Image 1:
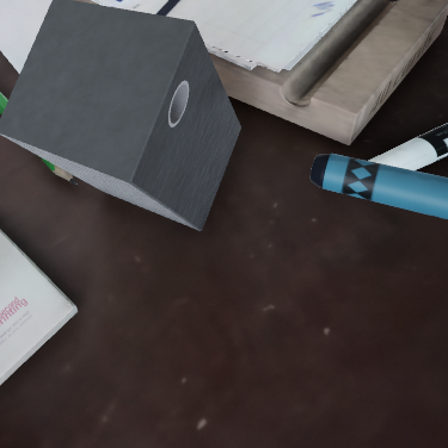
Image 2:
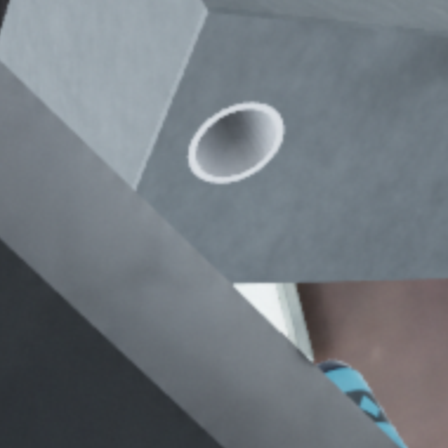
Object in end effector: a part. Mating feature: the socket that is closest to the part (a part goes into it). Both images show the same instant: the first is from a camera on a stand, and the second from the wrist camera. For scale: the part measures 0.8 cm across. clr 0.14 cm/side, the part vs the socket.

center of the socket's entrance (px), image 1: (178, 104)
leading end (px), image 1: (311, 167)
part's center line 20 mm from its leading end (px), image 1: (427, 194)
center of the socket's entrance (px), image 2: (236, 143)
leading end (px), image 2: (320, 375)
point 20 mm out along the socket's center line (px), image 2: (305, 257)
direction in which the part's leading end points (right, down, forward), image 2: [-0.46, -0.71, 0.53]
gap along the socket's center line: 3.27 cm
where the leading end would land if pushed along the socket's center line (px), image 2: (208, 183)
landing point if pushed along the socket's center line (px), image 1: (168, 125)
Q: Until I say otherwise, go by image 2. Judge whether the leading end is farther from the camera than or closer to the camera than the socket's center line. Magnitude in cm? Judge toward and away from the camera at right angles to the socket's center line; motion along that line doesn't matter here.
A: farther, 0.37 cm
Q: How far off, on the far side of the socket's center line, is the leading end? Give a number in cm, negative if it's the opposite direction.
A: 0.37
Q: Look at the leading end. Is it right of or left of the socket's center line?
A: left
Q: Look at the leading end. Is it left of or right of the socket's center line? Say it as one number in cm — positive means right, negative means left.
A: -0.56
